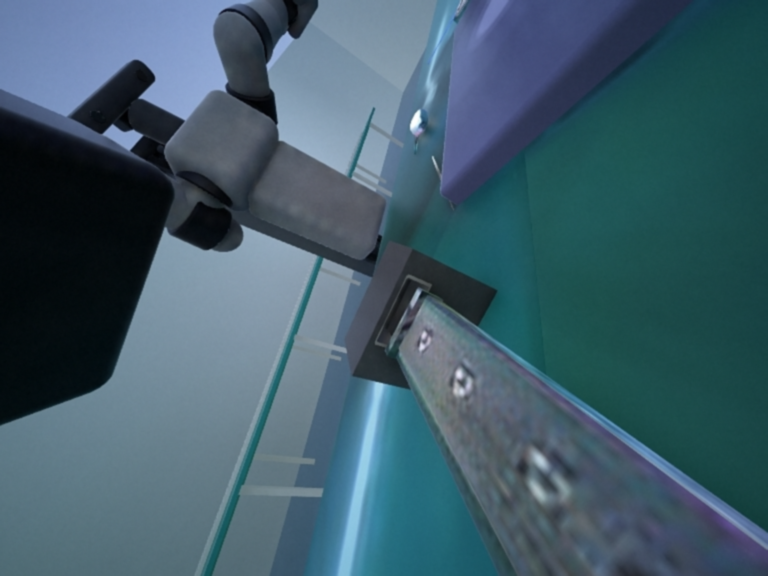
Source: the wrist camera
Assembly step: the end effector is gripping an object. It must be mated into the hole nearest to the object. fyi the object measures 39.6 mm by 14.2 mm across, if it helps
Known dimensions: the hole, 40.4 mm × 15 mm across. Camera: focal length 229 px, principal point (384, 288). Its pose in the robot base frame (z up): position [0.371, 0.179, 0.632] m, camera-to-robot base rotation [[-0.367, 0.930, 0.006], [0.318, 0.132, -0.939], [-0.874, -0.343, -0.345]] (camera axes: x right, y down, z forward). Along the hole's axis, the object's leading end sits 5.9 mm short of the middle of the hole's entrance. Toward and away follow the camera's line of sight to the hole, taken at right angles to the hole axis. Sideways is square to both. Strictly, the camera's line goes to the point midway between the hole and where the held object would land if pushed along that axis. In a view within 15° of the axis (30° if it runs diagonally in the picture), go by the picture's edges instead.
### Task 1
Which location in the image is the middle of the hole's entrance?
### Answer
(402, 314)
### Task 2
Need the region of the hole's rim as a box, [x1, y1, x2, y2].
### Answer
[376, 277, 429, 348]
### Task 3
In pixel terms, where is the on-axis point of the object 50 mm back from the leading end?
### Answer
(457, 383)
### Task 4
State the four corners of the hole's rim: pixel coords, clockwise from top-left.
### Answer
(407, 277), (429, 287), (398, 348), (376, 341)
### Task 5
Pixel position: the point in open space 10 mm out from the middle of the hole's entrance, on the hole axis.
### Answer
(409, 321)
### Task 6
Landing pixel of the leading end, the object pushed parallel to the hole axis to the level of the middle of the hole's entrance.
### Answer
(407, 319)
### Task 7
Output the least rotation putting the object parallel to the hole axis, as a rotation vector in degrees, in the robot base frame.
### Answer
[-3, 1, 0]
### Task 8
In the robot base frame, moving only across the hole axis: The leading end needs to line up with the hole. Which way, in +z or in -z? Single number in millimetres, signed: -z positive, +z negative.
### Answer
-4.1
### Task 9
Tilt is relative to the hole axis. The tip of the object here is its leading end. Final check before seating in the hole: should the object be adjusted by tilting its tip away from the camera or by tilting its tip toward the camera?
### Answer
It should be adjusted by tilting its tip 3° toward the camera.
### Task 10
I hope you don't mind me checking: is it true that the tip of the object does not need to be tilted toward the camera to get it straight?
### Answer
No
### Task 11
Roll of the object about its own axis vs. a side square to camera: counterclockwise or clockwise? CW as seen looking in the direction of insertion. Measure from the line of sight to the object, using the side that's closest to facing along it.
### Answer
counterclockwise
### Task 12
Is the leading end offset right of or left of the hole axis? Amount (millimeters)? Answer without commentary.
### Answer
right, 0.2 mm
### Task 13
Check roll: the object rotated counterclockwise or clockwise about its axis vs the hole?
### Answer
clockwise
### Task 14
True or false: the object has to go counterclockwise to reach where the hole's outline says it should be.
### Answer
True.
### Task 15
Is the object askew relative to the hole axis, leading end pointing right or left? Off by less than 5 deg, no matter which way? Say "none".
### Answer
none
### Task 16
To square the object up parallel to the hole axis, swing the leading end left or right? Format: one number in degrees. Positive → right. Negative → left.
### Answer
-1
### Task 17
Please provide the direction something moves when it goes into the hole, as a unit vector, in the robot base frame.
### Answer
[-0.17, -0.99, 0.00]
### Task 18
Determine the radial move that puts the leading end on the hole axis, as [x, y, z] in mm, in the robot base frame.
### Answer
[-1.8, 0.3, 4.1]
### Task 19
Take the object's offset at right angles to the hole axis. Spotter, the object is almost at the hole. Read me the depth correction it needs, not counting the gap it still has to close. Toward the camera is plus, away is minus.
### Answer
+4.4 mm
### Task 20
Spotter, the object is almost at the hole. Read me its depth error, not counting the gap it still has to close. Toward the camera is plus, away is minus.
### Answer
-4.4 mm
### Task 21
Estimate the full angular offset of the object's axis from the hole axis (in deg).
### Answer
3 deg
